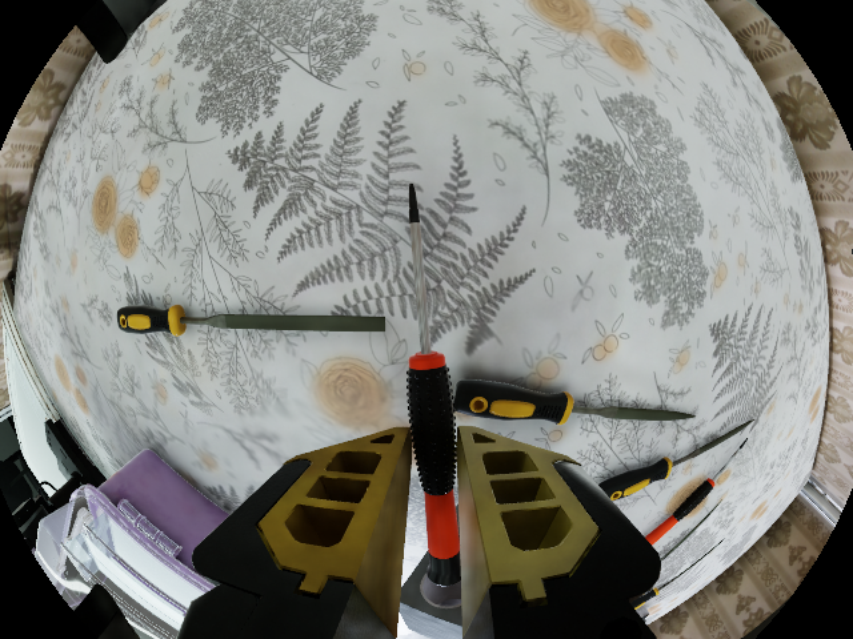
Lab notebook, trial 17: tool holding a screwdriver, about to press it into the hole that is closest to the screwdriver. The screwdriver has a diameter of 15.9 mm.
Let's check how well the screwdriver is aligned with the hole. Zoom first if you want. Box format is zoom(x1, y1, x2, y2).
zoom(350, 450, 530, 630)
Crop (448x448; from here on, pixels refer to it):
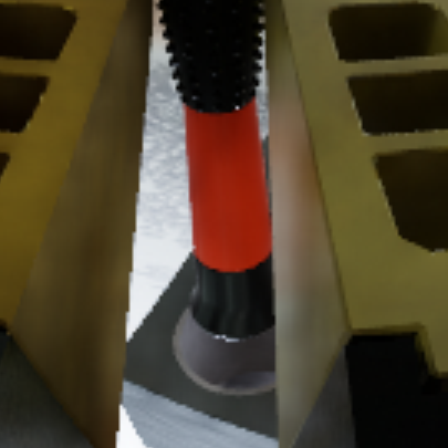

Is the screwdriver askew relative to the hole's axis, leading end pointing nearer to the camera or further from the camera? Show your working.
If it were straight, the screwdriver would be seen about 29° from end-on
It's seen about 38° from end-on
Its back end leans 38 - 29 = 9° further from the camera, so its leading end points nearer to the camera
Answer: Nearer

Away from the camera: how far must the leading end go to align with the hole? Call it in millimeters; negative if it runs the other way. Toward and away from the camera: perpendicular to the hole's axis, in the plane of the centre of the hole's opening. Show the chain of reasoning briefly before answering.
Leading end at (239, 308), hole at (243, 337)
Gap along the axis ≈ 8.0 mm
Pushed straight in, it lands at (242, 328)
Its miss has a component of 8.9 px further from the camera
Scale that way ≈ 4.65 px/mm
Offset = 8.9 / 4.65 = 1.9 mm
Answer: -1.9

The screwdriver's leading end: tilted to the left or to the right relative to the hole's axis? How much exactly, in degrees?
Left, 2°
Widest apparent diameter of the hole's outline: 128 px
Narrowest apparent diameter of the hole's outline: 100 px
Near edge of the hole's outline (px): (252, 388)
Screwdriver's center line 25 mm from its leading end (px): (229, 210)
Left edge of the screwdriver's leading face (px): (190, 313)
